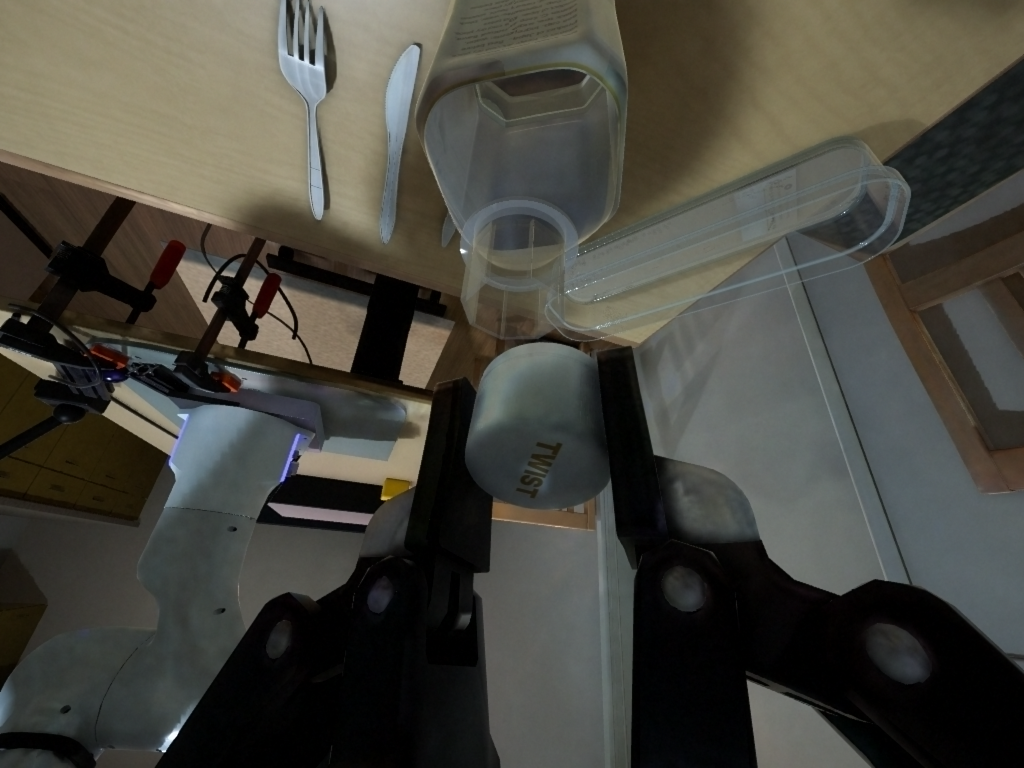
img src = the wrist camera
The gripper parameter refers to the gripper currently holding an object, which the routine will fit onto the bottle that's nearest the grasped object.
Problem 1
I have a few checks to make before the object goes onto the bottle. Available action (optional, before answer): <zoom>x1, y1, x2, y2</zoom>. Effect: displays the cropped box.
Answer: <zoom>300, 260, 690, 650</zoom>
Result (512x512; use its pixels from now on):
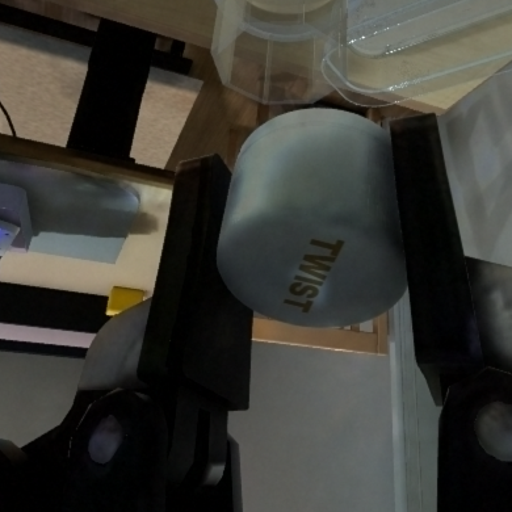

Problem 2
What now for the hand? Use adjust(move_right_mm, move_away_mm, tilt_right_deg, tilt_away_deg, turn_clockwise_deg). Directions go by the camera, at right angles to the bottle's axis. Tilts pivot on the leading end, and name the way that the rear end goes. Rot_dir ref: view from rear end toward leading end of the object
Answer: adjust(-8.3, -6.8, 4, 23, 0)
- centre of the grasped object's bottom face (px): (319, 180)
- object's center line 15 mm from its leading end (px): (313, 243)
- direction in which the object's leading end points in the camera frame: [0.13, -0.64, 0.75]
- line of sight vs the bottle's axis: 53 degrees
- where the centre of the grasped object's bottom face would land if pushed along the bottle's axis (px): (322, 90)
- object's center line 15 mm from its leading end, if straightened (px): (317, 261)
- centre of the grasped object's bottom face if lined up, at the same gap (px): (273, 161)
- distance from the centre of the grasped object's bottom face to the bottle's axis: 10.7 mm
